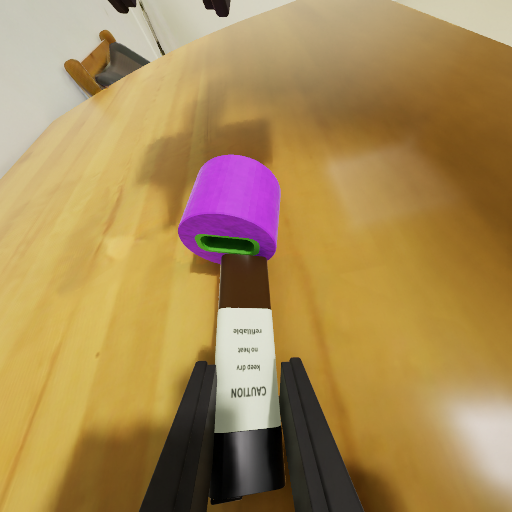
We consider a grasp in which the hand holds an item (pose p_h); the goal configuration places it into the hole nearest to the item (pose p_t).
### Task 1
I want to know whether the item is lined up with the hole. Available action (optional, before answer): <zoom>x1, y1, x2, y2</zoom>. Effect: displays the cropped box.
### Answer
<zoom>90, 150, 360, 420</zoom>
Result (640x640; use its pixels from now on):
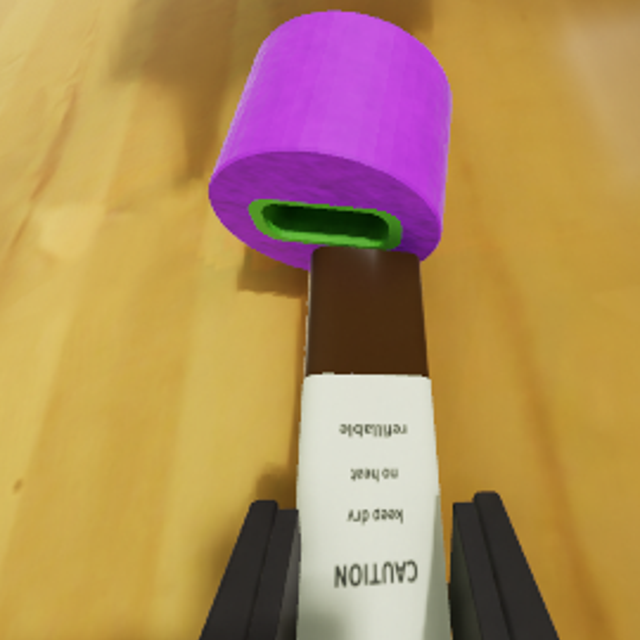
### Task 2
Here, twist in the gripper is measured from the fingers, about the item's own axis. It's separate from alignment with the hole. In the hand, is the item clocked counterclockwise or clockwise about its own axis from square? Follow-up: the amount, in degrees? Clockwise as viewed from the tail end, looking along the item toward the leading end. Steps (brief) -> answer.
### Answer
Across its leading end, its midline runs from (310, 257) to (417, 265)
Square in the fingers, that would run from (310, 262) to (419, 260)
So it's rolled about 11° clockwise
Answer: clockwise, 11°
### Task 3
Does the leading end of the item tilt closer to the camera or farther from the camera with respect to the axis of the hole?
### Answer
farther
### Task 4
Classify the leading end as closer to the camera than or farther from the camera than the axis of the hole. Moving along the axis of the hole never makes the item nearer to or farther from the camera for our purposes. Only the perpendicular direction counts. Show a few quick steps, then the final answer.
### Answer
Leading end at (365, 261), hole at (326, 226)
Gap along the axis ≈ 3.7 mm
Pushed straight in, it lands at (367, 246)
Its miss has a component of 12.4 px farther from the camera
Scale that way ≈ 2.22 px/mm
Offset = 12.4 / 2.22 = 5.6 mm
Answer: farther
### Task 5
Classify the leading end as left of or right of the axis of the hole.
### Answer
right
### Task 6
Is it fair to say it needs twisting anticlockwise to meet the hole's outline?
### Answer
Yes
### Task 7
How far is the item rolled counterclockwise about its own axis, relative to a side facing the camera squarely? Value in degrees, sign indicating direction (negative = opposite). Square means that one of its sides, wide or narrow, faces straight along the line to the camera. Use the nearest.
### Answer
-11
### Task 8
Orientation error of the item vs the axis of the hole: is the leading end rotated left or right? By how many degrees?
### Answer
left, 8°
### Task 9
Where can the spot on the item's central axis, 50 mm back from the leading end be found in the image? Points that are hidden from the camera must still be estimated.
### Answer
(368, 520)
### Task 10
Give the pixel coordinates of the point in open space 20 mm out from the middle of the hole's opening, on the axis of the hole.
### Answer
(307, 314)
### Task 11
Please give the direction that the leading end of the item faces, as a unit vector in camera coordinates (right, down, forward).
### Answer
[-0.04, -0.86, 0.51]
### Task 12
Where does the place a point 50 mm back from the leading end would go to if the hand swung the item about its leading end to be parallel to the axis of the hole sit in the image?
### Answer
(323, 518)
